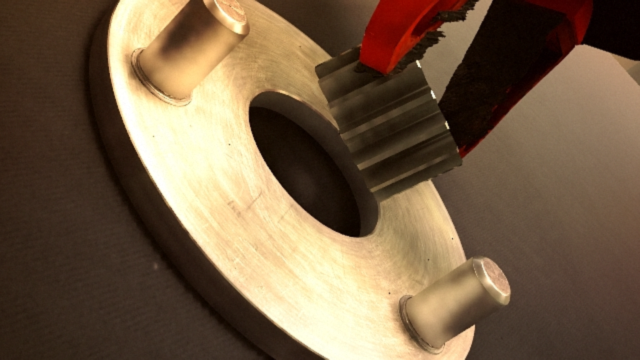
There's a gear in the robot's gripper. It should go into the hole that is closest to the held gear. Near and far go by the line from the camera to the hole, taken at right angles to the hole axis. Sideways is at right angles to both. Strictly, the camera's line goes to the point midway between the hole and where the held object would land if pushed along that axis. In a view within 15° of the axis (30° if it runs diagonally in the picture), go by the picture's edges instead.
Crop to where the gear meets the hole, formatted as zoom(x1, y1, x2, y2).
zoom(190, 20, 480, 310)
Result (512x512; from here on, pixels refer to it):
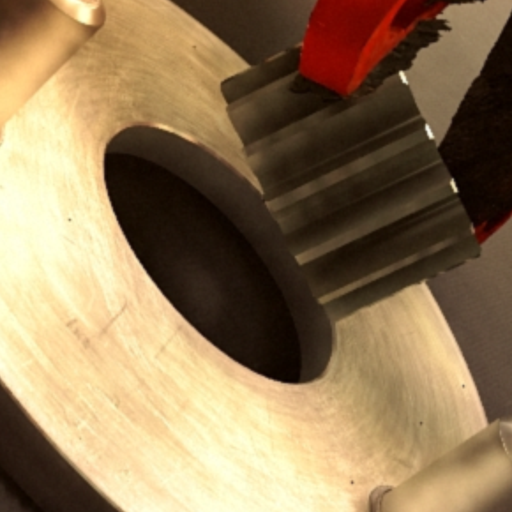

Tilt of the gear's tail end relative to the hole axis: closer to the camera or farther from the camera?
Farther

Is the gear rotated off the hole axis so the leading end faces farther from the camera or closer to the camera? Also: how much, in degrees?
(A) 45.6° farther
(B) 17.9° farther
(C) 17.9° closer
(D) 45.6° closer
C

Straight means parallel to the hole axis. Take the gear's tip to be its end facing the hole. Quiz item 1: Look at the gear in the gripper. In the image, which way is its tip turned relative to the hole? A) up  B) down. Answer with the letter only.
A

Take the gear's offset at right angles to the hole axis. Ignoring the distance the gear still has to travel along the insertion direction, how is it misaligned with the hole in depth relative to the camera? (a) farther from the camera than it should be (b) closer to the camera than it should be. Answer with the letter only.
a

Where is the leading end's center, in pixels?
(278, 202)

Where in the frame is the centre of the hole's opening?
(225, 248)

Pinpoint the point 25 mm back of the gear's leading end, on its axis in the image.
(423, 133)

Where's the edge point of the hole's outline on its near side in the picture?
(166, 298)

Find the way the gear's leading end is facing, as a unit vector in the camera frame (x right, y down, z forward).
[-0.90, 0.42, 0.14]

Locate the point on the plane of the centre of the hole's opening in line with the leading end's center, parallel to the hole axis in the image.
(227, 245)
